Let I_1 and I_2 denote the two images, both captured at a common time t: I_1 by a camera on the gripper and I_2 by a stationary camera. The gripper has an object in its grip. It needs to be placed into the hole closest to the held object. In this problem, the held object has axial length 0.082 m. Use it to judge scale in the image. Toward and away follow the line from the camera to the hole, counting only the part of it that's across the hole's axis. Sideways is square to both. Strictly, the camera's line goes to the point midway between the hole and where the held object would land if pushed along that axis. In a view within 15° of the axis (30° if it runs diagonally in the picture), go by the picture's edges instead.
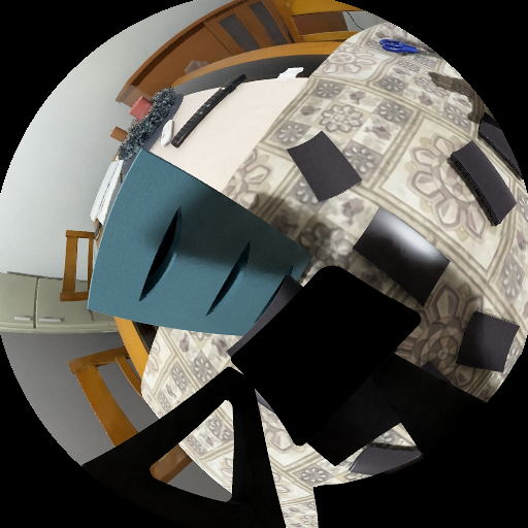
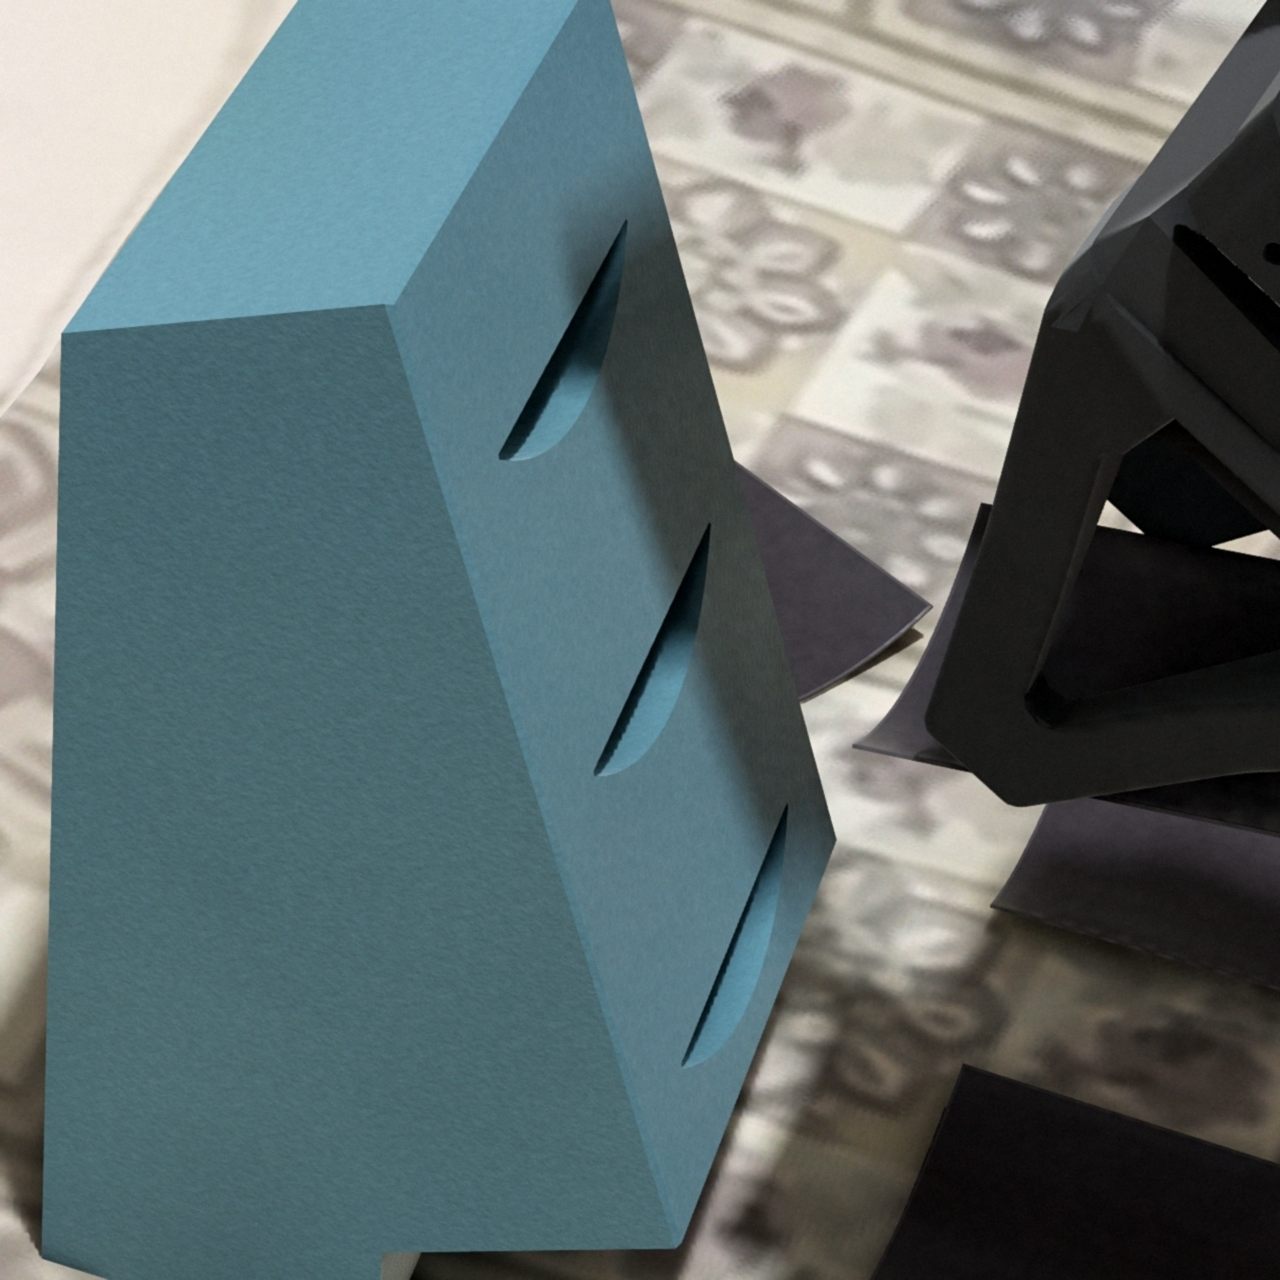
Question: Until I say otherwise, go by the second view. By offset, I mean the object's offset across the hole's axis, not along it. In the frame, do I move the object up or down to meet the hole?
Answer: down

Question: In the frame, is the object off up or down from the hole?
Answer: up

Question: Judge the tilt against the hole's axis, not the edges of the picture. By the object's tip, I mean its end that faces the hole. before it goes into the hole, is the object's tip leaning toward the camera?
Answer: yes

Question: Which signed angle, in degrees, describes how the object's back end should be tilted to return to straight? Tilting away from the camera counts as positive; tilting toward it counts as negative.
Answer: -4°

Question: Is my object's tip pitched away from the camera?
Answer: No.

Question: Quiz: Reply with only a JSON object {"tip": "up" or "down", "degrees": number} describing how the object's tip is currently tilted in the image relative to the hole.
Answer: {"tip": "up", "degrees": 15}

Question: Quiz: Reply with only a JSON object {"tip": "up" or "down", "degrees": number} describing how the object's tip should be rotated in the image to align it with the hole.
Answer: {"tip": "down", "degrees": 15}
